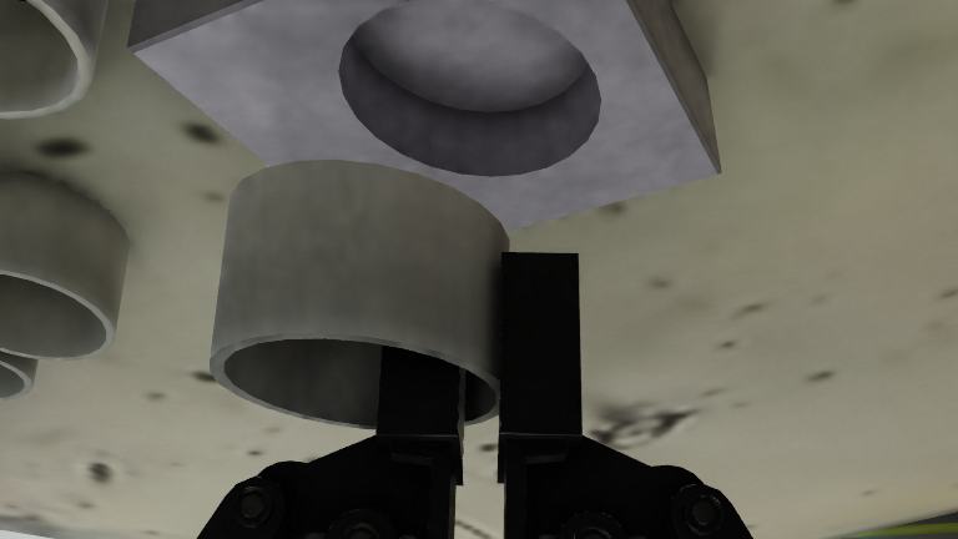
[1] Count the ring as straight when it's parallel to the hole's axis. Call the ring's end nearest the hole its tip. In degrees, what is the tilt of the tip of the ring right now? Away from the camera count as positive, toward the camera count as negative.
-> -5°
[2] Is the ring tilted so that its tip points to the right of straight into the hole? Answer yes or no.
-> yes
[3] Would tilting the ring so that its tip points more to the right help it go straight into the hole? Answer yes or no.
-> no
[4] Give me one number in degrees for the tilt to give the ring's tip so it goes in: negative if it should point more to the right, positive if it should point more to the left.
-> +2°
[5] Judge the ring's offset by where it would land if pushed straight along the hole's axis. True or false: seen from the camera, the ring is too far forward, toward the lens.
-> True
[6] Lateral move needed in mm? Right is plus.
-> 11 mm
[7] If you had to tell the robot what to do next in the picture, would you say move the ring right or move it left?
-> I'd say move it right.
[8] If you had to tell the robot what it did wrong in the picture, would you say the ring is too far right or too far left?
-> I'd say it's too far left.
